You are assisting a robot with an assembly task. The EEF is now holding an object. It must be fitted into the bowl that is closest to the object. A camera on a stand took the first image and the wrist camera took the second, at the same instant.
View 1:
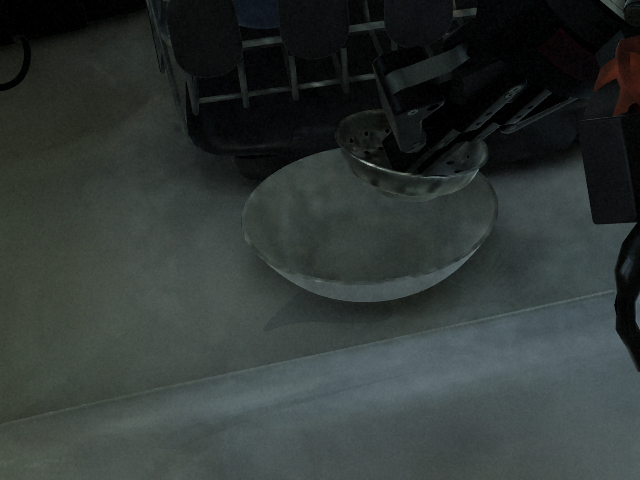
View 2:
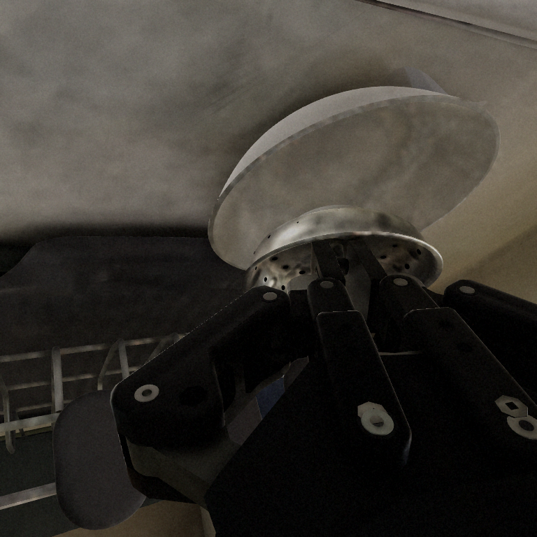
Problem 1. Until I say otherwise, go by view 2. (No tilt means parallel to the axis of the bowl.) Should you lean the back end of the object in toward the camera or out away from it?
away
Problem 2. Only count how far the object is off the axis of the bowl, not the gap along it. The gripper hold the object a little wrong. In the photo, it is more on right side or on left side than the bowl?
Left side
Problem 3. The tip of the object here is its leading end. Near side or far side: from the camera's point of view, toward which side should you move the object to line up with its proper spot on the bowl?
Far side
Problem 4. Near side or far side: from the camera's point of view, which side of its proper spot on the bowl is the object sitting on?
Near side
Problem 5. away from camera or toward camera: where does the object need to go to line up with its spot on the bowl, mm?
away from camera, 16.6 mm
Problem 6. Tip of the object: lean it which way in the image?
Left
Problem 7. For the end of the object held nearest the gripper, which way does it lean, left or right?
left
